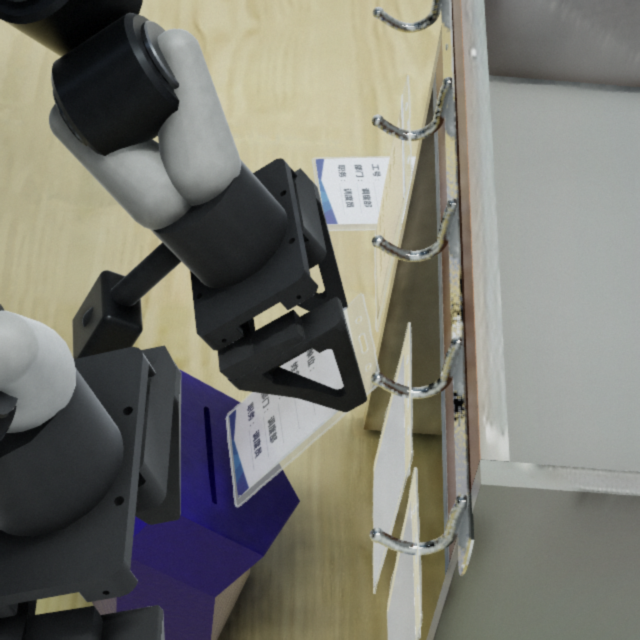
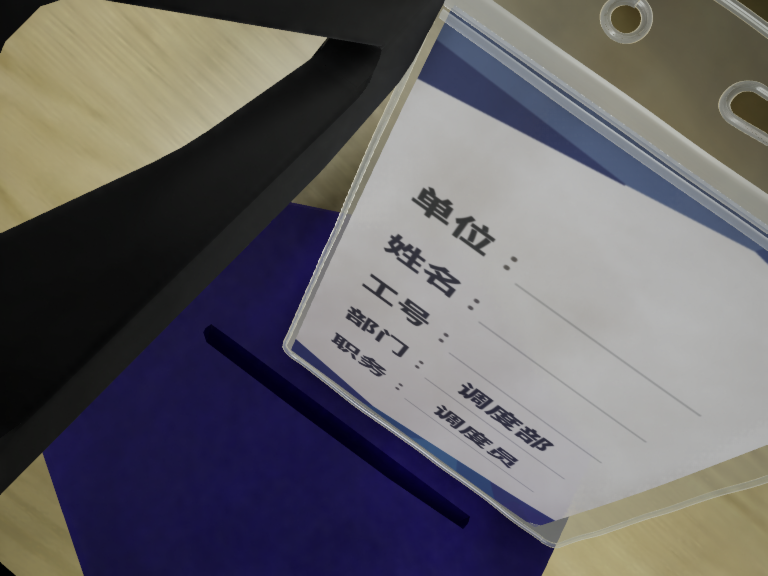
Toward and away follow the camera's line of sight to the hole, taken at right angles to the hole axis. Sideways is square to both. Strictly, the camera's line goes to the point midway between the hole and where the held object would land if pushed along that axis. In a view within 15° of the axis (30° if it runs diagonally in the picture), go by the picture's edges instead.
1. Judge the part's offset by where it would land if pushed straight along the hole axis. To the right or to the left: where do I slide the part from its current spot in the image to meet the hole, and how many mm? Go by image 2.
To the left, 15.2 mm

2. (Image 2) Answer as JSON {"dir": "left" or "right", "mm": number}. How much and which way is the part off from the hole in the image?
{"dir": "right", "mm": 15.2}

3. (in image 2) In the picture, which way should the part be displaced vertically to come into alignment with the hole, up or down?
Up

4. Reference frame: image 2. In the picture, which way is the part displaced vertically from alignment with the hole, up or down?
Down

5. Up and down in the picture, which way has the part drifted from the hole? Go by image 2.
Down
